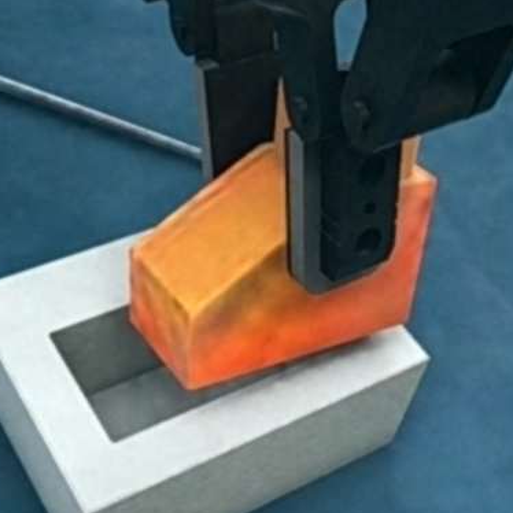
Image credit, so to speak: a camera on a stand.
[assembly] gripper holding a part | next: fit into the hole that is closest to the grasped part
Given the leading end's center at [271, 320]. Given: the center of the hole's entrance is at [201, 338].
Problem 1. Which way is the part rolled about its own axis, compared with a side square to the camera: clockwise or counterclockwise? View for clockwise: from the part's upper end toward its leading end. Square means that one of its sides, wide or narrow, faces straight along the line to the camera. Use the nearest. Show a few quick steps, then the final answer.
Across its leading end, its midline runs from [156, 352] to [372, 291]
Square to the camera, that would run from [145, 308] to [396, 332]
So it's rolled about 35° counterclockwise
Final answer: counterclockwise
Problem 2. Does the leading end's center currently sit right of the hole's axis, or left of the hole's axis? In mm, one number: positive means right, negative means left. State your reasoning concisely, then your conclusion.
Leading end at [271, 320], hole at [201, 338]
Gap along the axis ≈ 8.7 mm
Pushed straight in, it lands at [266, 342]
Its miss has a component of 64.5 px right
Scale that way ≈ 3.97 px/mm
Offset = 64.5 / 3.97 = 16.2 mm
Final answer: 16.2
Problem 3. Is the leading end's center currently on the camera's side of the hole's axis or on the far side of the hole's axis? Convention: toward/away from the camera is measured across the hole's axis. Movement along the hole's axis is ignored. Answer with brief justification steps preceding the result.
Leading end at [271, 320], hole at [201, 338]
Gap along the axis ≈ 8.7 mm
Pushed straight in, it lands at [266, 342]
Its miss has a component of 7.2 px away from the camera
Scale that way ≈ 3.11 px/mm
Offset = 7.2 / 3.11 = 2.3 mm
Final answer: far side
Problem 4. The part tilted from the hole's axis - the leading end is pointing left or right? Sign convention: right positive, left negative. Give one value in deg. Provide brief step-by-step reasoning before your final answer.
Leading end at [271, 320]
30 mm back along its center line: [281, 211]
If it were straight, that would be at [290, 234]
The difference has a component of 11.2 px left
At about 4.49 px/mm, that's 11.2 / 4.49 = 2.5 mm
Its upper end leans asin(2.5 / 30) = 5° that way, so its leading end points right
Final answer: 5
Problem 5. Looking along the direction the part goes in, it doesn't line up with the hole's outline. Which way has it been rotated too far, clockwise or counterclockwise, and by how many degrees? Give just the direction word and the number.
clockwise 2
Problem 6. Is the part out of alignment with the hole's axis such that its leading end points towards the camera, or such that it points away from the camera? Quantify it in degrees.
15 degrees towards
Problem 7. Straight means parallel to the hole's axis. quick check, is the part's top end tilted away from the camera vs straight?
yes
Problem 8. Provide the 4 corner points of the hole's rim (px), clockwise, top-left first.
[47, 333], [275, 250], [349, 342], [112, 444]
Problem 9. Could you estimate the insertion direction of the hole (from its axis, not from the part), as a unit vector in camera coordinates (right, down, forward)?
[-0.13, 0.59, 0.80]
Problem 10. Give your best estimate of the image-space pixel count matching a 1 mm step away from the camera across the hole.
3.1
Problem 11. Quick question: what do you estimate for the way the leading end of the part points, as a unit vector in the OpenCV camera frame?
[-0.07, 0.79, 0.61]
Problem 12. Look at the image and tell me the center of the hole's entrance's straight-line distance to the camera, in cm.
23.2 cm
